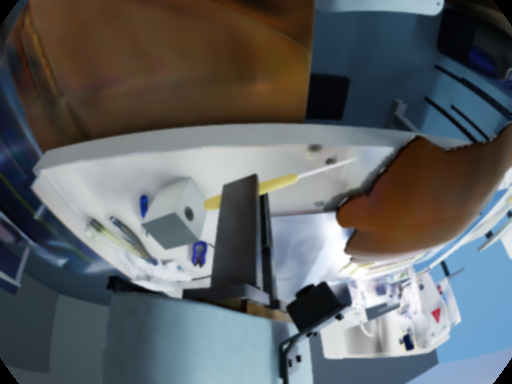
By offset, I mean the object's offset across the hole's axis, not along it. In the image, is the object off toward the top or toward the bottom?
Top
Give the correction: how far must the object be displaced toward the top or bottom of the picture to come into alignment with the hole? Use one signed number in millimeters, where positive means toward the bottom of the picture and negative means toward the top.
+2 mm
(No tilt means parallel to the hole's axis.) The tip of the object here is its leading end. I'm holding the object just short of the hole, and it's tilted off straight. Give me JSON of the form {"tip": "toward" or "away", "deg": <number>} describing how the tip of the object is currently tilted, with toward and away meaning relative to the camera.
{"tip": "away", "deg": 5}
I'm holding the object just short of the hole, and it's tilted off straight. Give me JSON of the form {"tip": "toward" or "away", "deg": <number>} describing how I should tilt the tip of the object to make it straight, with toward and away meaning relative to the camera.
{"tip": "toward", "deg": 5}
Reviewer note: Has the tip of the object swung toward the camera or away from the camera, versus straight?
The tip has swung 5° away from the camera.
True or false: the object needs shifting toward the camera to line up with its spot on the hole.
False
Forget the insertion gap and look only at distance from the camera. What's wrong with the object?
Too close to the camera.
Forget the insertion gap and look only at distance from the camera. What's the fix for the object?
Move it away from the camera.
